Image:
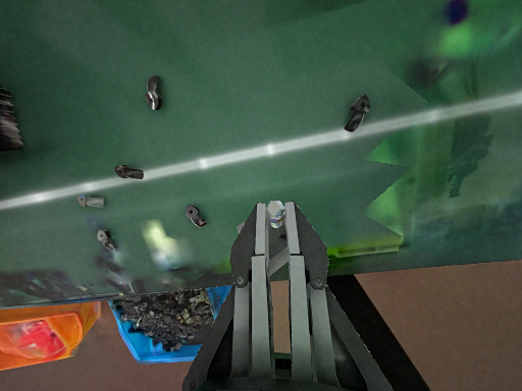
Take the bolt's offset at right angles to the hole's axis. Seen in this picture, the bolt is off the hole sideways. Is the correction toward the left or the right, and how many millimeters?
Toward the right, 8.0 mm
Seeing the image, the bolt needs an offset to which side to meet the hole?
The right
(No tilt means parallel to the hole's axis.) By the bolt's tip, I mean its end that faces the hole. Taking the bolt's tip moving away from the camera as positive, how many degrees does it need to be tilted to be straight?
-11°
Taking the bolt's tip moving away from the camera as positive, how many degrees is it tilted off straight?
11°
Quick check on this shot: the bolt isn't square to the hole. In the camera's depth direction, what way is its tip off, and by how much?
Away from the camera, 11°
